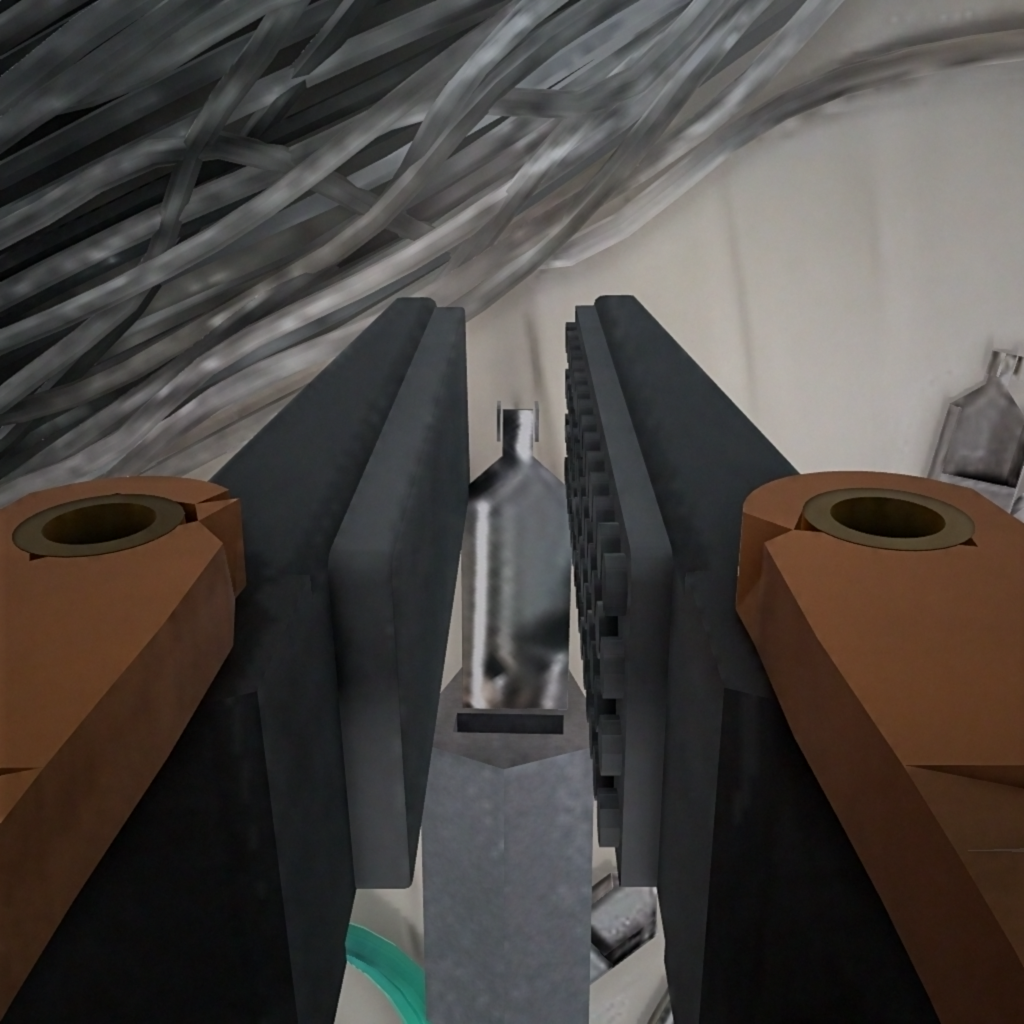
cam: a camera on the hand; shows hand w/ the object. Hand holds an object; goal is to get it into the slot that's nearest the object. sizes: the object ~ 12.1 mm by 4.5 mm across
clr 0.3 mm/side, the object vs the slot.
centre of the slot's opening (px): [509, 723]
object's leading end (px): [515, 699]
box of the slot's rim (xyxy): [452, 712, 563, 734]
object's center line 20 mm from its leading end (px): [516, 538]
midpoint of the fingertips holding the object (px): [515, 404]
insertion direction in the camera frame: [0.00, 0.97, 0.24]
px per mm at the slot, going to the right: 8.5
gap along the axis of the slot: 2.8 mm
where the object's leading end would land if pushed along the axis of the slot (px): [515, 721]
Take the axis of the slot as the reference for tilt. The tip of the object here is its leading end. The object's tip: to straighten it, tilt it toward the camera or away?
Toward, by 4°.
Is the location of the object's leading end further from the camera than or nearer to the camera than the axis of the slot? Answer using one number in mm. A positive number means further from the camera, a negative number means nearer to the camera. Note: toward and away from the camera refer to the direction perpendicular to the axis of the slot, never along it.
0.5
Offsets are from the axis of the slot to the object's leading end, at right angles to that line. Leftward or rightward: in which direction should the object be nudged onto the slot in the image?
Leftward
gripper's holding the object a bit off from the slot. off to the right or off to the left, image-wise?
to the right
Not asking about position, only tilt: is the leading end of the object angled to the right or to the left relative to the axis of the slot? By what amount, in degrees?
0°
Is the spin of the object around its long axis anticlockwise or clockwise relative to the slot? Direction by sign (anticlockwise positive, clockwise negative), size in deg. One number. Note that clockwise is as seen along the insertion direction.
3
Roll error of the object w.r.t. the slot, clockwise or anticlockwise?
anticlockwise
